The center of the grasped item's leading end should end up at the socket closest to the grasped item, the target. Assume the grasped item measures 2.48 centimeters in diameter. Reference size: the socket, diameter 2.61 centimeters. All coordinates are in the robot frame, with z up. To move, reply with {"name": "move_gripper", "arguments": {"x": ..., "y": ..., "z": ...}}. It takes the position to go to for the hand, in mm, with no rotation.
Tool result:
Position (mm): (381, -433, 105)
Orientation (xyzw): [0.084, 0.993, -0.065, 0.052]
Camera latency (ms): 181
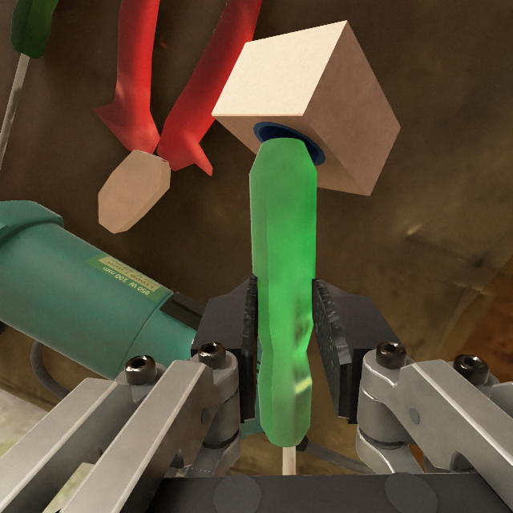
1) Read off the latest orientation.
[0.084, 0.993, -0.065, 0.052]
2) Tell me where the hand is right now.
(381, -433, 105)
